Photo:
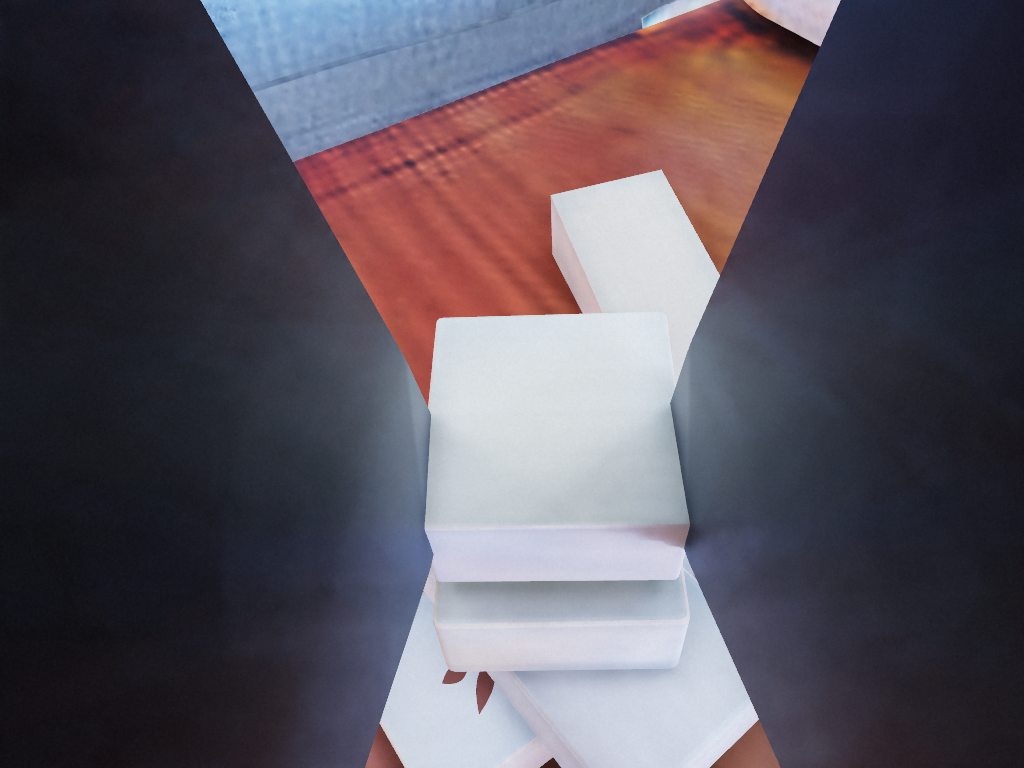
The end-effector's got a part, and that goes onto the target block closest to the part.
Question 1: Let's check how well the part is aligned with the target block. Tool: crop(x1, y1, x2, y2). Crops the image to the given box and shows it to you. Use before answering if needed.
crop(320, 260, 810, 750)
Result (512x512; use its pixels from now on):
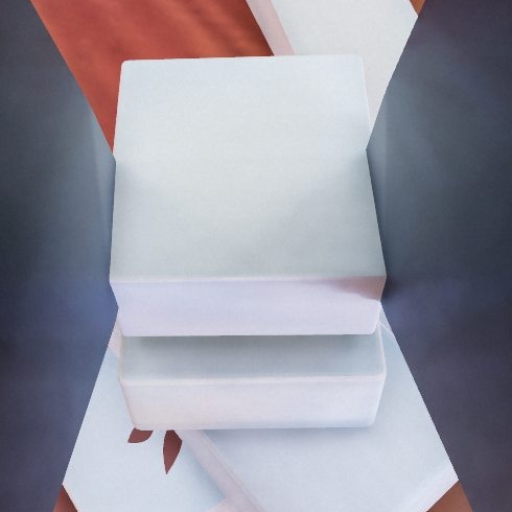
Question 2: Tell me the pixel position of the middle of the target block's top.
(247, 265)
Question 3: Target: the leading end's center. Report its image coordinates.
(244, 223)
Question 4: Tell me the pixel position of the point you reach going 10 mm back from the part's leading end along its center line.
(243, 179)
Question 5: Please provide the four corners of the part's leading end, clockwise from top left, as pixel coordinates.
(136, 129), (351, 124), (375, 335), (120, 337)
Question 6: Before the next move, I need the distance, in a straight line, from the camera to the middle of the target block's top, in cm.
10.4 cm
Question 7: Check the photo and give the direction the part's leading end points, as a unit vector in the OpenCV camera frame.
[0.06, 0.59, 0.80]
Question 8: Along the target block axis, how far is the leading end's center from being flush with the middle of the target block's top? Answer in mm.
3 mm
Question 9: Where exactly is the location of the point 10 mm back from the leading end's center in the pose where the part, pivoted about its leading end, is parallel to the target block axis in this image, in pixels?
(243, 173)
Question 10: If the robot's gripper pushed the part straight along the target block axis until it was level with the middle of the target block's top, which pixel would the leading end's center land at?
(245, 238)
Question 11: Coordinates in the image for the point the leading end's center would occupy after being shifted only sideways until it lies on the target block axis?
(246, 250)
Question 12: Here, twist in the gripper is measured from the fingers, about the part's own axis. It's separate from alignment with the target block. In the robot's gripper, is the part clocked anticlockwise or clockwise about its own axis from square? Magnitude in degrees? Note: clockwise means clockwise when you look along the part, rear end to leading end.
Clockwise, 2°
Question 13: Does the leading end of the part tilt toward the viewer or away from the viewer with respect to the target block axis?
Away
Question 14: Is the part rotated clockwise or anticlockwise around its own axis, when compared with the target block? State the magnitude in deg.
Clockwise, 1°
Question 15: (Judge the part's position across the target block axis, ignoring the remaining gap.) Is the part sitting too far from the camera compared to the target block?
Yes
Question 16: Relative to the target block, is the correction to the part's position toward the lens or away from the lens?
Toward the lens
